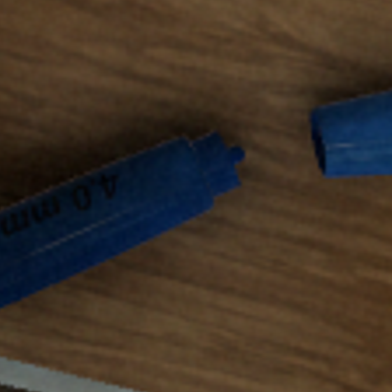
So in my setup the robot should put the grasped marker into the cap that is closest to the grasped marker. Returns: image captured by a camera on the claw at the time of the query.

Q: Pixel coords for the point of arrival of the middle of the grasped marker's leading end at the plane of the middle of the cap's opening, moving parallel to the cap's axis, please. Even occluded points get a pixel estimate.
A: (315, 140)
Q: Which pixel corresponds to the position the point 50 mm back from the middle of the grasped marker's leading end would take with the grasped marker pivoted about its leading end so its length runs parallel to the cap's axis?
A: (15, 182)
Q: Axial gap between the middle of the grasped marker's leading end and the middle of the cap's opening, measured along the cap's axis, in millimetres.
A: 15 mm
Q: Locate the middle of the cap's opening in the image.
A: (317, 142)
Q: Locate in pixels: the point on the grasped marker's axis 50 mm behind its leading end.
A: (28, 245)
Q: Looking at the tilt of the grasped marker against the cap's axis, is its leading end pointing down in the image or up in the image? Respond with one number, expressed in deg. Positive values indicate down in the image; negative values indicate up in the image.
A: -15
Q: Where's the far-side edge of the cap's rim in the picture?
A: (313, 143)
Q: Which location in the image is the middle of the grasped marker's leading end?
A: (244, 150)
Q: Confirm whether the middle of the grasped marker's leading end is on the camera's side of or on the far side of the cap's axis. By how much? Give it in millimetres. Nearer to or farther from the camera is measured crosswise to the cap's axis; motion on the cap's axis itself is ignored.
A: Can't tell exactly from this view: probably between 1 mm to the camera's side and 19 mm to the far side. I'd look again from closer, or from another side.
